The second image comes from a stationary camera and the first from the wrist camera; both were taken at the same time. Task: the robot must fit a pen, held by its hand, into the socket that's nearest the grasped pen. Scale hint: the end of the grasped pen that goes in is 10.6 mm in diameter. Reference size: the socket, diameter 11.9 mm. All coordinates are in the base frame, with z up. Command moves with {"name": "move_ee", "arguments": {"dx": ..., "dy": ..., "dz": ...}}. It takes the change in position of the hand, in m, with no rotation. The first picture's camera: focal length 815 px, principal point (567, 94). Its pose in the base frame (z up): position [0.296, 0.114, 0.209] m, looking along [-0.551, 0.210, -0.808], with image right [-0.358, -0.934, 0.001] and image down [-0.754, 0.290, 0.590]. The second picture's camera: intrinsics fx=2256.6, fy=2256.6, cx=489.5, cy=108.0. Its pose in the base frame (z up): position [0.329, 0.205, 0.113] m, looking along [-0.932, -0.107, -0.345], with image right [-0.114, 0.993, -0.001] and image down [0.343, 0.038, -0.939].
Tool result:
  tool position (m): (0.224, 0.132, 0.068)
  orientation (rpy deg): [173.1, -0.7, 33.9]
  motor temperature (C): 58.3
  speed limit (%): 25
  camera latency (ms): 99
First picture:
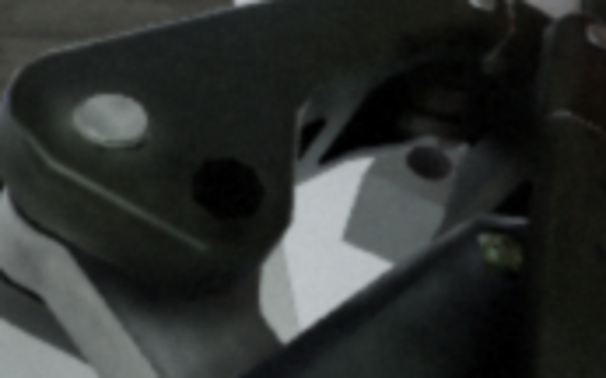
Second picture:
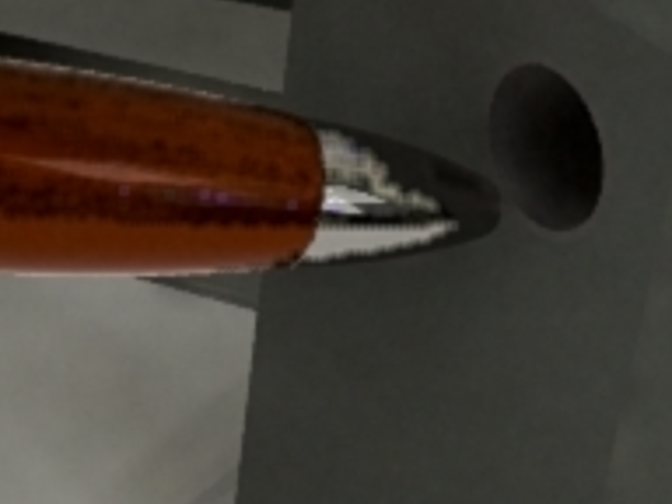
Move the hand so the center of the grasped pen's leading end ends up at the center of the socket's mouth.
{"name": "move_ee", "arguments": {"dx": -0.001, "dy": 0.004, "dz": 0.004}}
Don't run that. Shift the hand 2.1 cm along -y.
{"name": "move_ee", "arguments": {"dx": 0.000, "dy": -0.021, "dz": 0.000}}
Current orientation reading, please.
[173.1, -0.7, 33.9]
